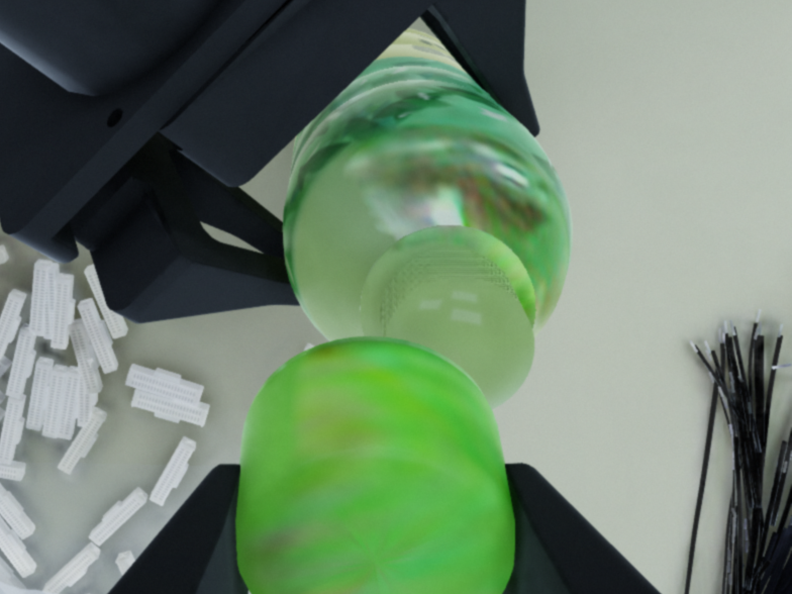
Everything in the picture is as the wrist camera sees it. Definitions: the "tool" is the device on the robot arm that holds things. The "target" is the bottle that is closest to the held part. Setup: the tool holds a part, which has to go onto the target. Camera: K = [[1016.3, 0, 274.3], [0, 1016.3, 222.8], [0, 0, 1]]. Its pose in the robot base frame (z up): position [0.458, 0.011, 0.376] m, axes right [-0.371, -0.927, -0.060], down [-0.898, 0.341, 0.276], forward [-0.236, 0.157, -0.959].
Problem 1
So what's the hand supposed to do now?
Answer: Swing the part's back end 2 degrees to the right and 11 degrees nearer to the camera, pivoting on its leading end. Shift the part 14.3 mm to the right and 10.1 mm further from the camera. Then guide it straight on.
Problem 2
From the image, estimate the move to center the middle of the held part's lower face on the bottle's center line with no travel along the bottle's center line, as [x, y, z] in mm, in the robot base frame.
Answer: [-12.4, -12.3, 0.0]
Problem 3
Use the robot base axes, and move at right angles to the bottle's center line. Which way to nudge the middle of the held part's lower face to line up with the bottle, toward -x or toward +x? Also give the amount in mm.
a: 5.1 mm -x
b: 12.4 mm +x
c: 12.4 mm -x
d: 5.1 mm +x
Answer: c
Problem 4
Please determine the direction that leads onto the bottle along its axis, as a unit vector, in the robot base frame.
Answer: [0.00, 0.00, -1.00]
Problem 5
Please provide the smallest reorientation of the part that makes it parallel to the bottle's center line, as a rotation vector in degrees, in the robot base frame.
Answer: [4, 11, 0]
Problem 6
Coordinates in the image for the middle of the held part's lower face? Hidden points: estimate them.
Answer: (369, 439)
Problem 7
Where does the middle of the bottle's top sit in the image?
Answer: (459, 349)
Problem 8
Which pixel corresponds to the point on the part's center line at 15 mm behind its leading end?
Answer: (373, 531)
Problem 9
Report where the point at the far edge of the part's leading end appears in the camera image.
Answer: (389, 532)
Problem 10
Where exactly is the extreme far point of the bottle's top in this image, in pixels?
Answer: (470, 417)
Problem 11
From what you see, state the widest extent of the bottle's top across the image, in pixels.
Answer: 151 px
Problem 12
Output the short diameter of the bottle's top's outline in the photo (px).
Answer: 136 px
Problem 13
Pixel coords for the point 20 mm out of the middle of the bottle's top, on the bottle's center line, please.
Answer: (475, 404)
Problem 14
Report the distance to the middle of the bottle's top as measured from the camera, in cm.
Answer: 16.9 cm
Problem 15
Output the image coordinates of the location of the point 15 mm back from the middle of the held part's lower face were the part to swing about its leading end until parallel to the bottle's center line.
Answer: (373, 508)
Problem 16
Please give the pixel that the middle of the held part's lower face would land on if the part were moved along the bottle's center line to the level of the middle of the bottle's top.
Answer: (361, 306)
